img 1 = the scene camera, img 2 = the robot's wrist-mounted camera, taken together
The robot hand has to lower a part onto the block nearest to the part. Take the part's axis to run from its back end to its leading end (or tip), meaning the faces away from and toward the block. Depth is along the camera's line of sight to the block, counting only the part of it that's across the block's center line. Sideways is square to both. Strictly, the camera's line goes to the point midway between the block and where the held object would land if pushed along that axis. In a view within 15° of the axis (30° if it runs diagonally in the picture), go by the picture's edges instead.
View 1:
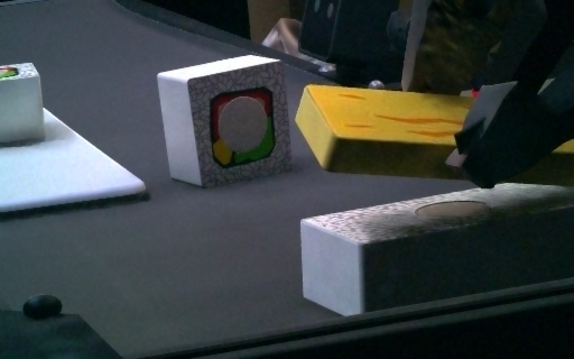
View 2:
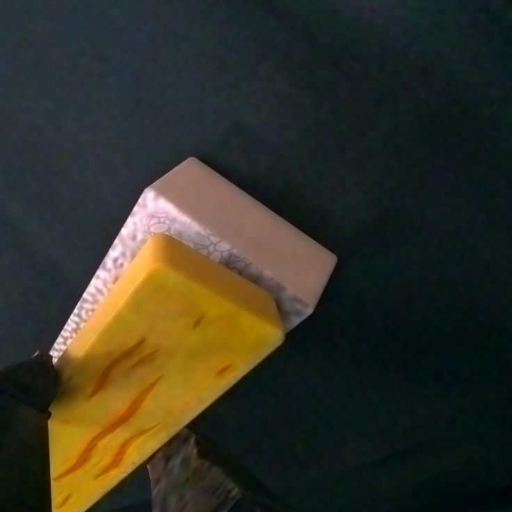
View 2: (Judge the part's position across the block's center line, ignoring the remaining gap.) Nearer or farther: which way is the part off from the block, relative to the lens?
Farther

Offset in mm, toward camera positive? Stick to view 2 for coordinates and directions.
-1.6 mm

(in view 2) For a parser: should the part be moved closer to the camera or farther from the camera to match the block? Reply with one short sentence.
It should be moved closer to the camera.

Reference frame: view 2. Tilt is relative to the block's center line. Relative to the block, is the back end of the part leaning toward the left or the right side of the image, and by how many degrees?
Toward the right side, 24.7 degrees

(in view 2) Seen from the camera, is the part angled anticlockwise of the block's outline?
No

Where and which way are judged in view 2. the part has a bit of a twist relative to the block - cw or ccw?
cw
